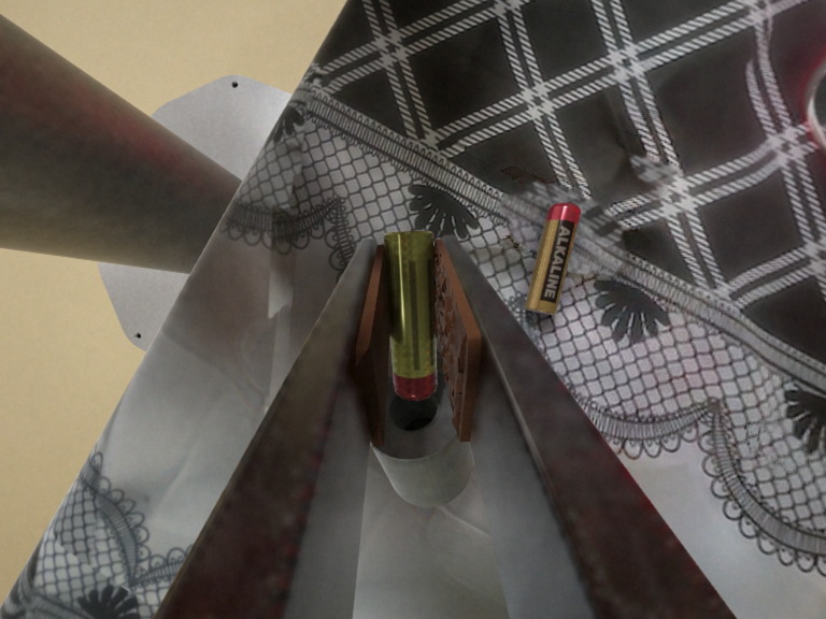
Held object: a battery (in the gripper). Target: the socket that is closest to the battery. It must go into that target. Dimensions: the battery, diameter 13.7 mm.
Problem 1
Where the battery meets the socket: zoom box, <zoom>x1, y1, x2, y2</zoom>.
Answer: <zoom>280, 240, 540, 500</zoom>
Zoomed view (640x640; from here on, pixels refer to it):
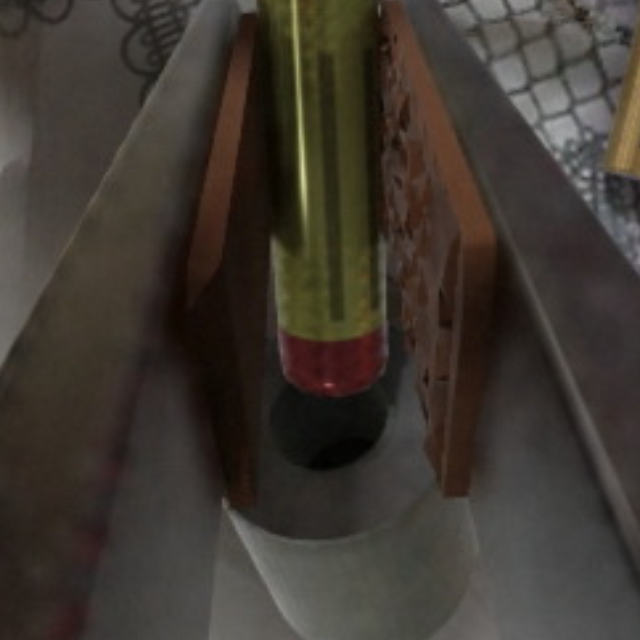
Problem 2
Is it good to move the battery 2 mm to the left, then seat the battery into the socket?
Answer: Not yet. Swing the battery's back end 13 degrees to the left and 19 degrees toward the viewer, pivoting on its leading end. Then make that move, and push it straight in.
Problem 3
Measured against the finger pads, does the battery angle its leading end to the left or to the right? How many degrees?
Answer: 0 degrees
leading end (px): [334, 380]
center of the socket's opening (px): [328, 413]
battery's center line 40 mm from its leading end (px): [320, 71]
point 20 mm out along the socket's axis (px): [295, 313]
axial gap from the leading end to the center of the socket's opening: 7 mm
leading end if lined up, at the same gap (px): [318, 382]
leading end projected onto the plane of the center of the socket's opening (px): [344, 411]
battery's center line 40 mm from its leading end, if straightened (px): [257, 123]
